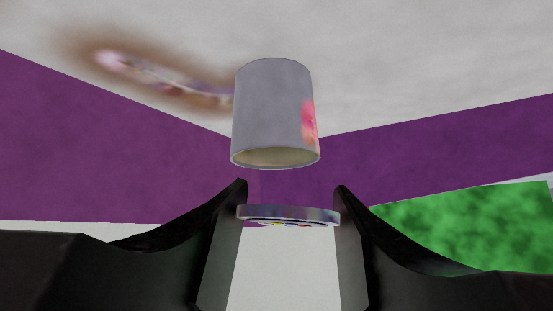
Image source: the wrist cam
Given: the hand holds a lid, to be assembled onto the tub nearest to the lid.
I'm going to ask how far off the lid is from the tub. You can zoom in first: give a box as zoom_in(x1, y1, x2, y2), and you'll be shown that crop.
zoom_in(210, 110, 370, 270)
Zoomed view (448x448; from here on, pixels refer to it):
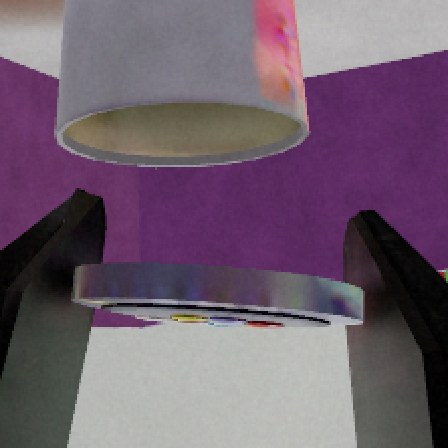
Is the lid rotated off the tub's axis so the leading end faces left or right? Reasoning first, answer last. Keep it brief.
Leading end at (216, 282)
10 mm back along its center line: (212, 345)
If it were straight, that would be at (219, 345)
The difference has a component of 6.0 px left
At about 6.16 px/mm, that's 6.0 / 6.16 = 1.0 mm
Its rear end leans asin(1.0 / 10) = 6° that way, so its leading end points right
Answer: right
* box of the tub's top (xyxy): [101, 116, 262, 158]
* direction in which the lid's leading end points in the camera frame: [0.07, -0.96, 0.28]
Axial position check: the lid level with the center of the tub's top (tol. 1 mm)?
no
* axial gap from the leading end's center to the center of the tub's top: 24.8 mm
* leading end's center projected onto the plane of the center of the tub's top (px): (211, 138)
